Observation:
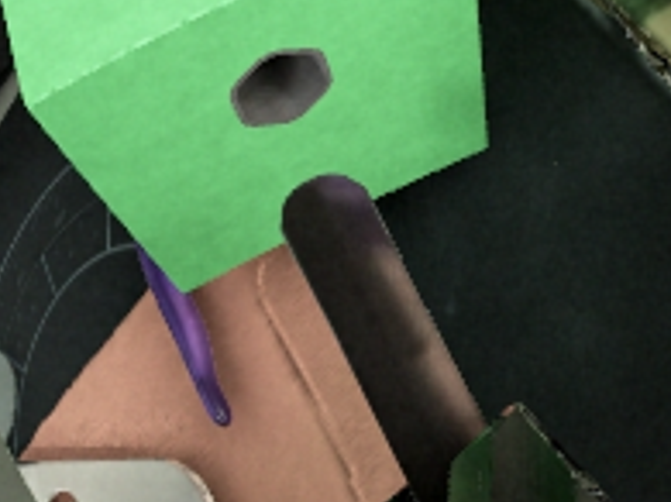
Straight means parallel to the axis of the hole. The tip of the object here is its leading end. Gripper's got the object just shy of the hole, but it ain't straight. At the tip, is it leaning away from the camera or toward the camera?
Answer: Away
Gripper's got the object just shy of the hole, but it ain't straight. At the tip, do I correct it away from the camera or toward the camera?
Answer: Toward
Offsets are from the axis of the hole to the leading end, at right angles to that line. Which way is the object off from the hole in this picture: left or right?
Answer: left
